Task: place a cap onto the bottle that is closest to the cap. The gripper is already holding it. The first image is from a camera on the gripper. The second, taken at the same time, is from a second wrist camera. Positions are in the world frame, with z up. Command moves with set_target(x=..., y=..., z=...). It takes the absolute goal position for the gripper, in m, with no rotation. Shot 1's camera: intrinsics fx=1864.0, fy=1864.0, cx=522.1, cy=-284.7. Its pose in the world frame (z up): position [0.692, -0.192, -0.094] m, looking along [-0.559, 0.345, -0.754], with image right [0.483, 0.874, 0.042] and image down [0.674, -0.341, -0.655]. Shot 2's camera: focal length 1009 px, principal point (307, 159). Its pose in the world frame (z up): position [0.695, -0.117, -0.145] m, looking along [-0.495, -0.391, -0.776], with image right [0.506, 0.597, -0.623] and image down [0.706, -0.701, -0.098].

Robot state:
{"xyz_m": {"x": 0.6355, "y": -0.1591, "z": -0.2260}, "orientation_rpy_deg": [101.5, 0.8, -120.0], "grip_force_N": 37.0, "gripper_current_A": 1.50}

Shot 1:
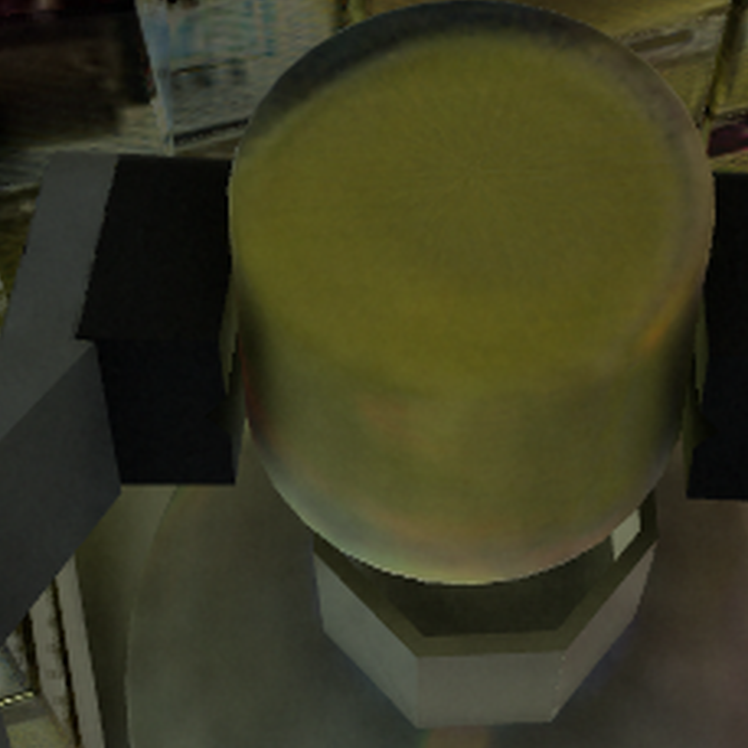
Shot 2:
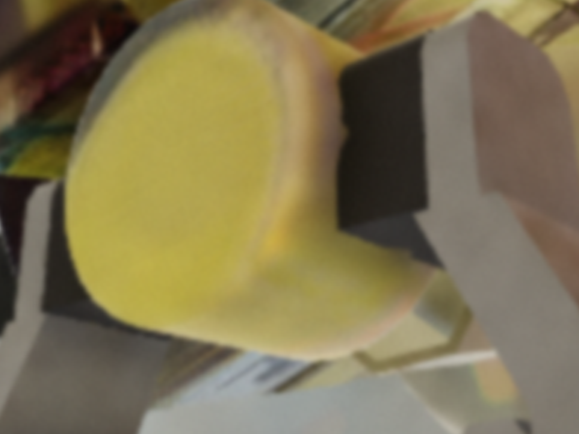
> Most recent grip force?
37.0 N
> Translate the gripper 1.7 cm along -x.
set_target(x=0.6185, y=-0.1591, z=-0.2260)
